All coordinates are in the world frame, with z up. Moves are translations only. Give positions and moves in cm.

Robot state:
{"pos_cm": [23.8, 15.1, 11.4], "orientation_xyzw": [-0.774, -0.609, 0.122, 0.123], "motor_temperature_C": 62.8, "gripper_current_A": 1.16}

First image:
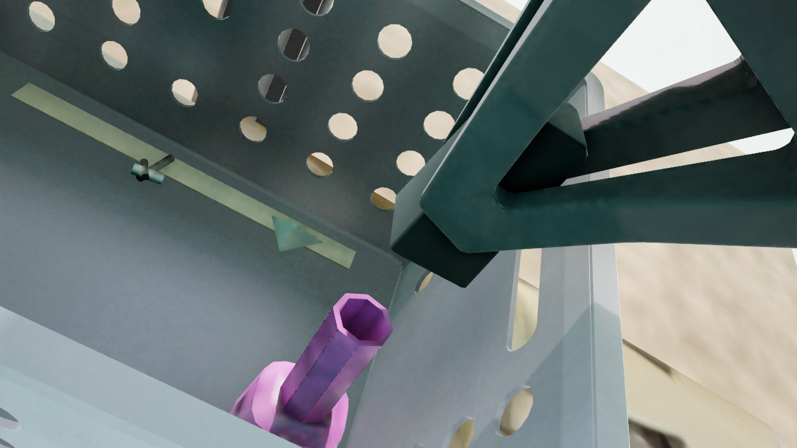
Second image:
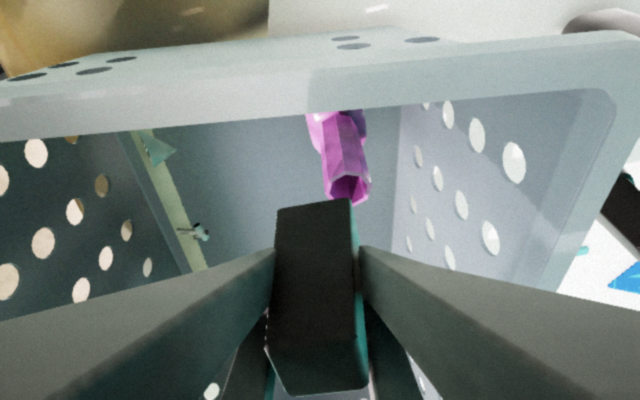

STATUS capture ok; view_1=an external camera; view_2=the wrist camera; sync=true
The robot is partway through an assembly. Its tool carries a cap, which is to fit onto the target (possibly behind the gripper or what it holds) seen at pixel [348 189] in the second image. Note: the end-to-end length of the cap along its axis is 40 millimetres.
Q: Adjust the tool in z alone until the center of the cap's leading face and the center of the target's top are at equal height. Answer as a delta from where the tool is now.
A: [0.0, 0.0, -2.2]

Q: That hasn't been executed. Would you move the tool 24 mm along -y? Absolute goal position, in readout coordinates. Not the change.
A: [23.8, 12.7, 11.4]

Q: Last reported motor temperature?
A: 62.8 C
